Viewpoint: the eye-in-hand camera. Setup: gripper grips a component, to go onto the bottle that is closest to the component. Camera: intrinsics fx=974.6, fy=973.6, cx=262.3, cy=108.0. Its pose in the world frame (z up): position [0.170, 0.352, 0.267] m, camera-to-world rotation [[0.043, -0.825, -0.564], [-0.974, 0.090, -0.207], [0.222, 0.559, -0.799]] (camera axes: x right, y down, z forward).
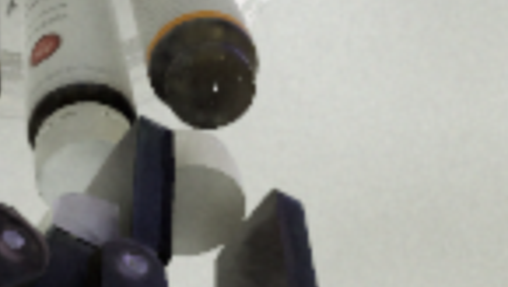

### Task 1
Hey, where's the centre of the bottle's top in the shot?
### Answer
(212, 93)
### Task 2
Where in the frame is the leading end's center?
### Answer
(182, 172)
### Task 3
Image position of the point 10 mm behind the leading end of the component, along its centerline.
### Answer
(188, 201)
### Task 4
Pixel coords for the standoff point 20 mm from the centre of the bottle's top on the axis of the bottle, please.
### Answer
(231, 151)
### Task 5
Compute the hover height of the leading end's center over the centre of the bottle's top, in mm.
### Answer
14.2 mm
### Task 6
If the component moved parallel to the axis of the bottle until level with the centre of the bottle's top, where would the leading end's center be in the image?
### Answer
(171, 131)
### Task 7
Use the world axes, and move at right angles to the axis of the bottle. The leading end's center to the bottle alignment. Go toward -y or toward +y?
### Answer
-y
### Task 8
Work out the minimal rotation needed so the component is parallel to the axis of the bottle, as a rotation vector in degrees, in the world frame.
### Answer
[2, -4, 0]
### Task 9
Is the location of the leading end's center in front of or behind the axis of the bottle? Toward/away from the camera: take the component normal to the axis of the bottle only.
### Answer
Behind
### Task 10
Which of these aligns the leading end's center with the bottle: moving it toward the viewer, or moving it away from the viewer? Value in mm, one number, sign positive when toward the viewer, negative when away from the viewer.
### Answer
6.3
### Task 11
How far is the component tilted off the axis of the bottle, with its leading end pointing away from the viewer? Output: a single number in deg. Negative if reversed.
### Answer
5
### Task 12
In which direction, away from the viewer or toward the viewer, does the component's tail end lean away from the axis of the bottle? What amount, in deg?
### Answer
Toward, 5 degrees
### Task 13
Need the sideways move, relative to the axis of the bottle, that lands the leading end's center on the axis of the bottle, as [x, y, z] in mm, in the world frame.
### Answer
[8.5, -8.5, 0.0]
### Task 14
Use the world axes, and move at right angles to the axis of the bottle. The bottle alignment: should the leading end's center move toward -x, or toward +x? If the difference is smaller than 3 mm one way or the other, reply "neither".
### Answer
+x
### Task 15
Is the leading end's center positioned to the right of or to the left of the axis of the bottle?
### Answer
Left
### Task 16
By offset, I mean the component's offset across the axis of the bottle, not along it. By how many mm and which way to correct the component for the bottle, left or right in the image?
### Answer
10.2 mm right
